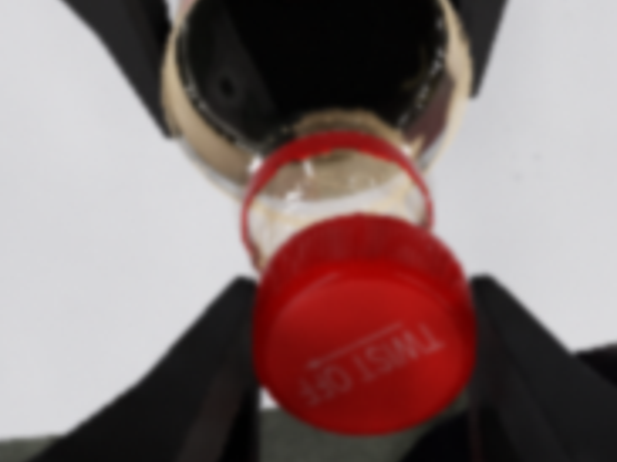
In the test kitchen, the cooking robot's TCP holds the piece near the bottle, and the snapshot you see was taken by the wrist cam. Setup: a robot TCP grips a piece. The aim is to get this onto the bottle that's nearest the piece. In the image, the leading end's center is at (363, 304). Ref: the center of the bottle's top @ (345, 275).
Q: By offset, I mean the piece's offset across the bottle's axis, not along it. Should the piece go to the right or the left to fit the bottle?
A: It should go to the left.
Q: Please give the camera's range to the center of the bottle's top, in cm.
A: 12.5 cm
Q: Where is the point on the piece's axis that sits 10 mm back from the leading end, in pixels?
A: (364, 348)
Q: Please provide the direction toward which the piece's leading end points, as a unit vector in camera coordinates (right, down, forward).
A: [-0.02, -0.40, 0.92]
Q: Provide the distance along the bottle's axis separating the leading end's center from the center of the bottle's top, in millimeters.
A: 6.6 mm
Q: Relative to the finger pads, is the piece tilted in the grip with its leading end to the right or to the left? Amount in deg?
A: 0°
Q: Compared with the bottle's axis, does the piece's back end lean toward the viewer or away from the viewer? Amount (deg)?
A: toward, 7°
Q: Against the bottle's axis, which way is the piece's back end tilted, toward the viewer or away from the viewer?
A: toward
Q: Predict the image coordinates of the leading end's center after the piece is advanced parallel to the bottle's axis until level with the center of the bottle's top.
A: (357, 274)
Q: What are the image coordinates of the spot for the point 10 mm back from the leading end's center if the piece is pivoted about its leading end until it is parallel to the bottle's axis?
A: (371, 354)
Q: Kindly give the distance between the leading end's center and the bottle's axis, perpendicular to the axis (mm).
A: 1.9 mm
